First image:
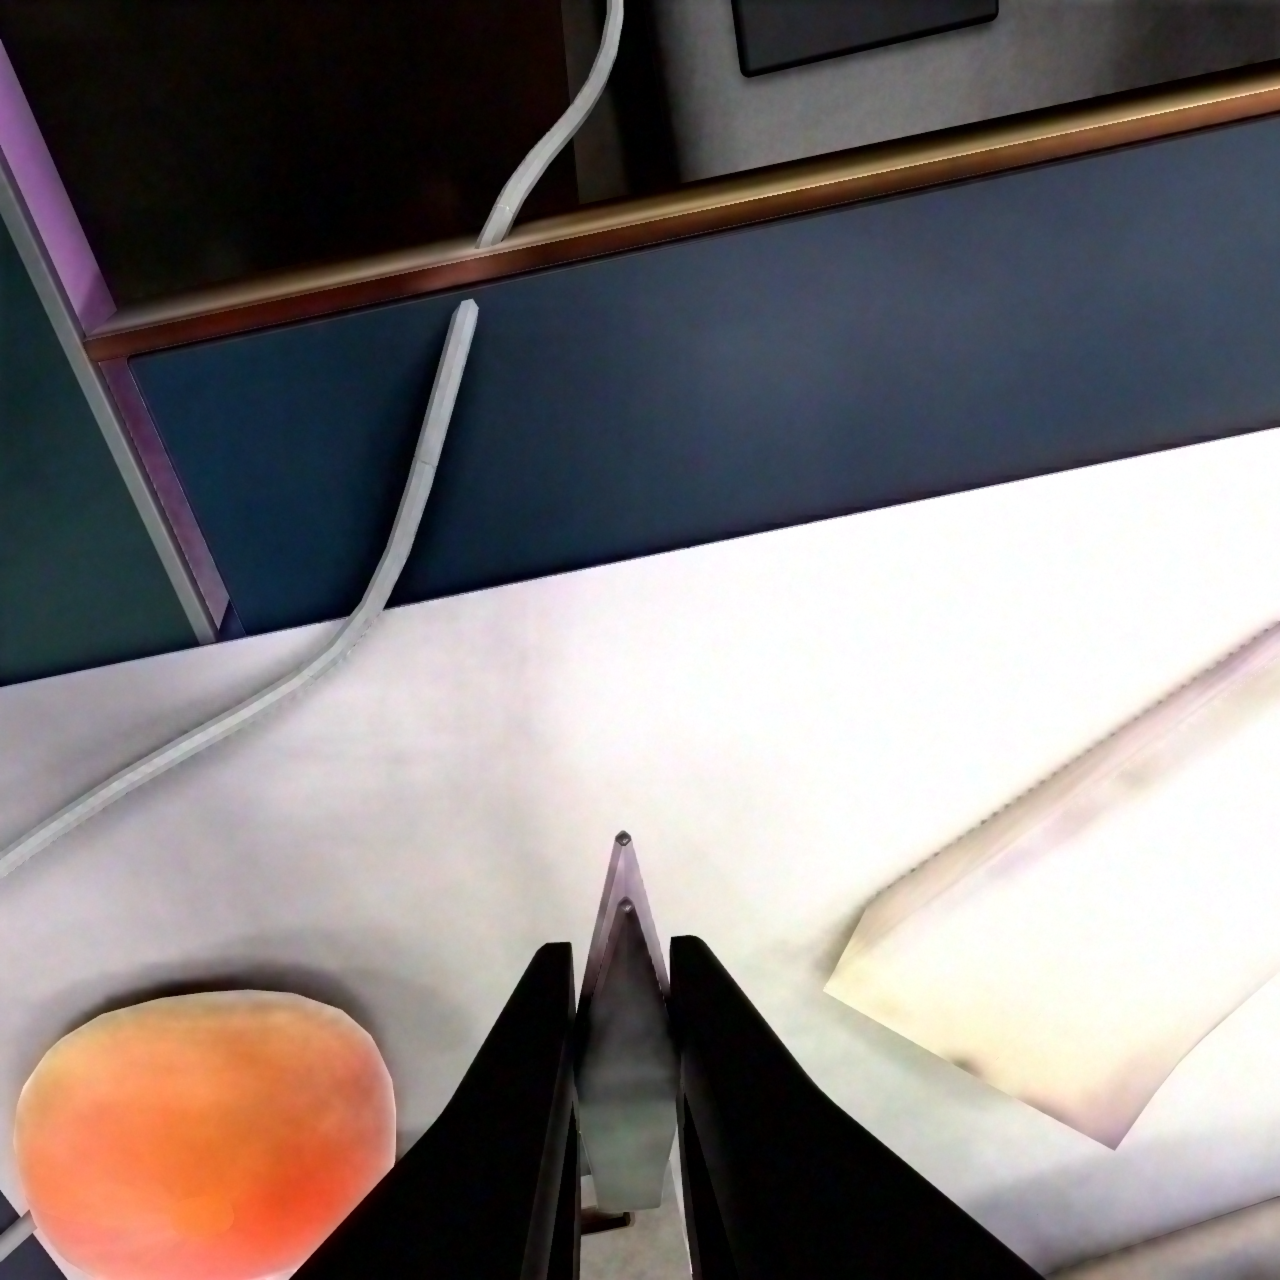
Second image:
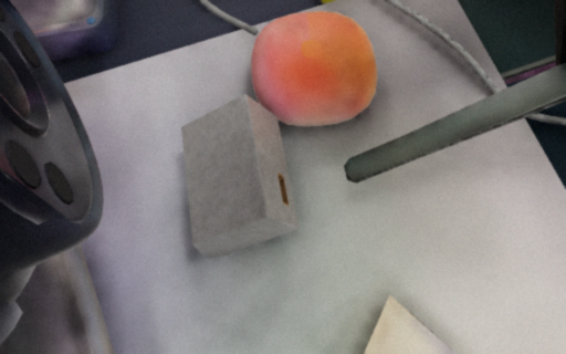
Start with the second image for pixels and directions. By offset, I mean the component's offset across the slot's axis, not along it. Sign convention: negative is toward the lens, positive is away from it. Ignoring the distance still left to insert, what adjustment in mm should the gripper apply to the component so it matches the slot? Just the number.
4.2
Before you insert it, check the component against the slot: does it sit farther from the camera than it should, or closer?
Closer
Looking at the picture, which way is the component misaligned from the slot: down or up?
Down
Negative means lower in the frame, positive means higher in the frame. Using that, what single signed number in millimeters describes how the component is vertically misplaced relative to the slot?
-3.2 mm
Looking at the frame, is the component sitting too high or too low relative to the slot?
Too low
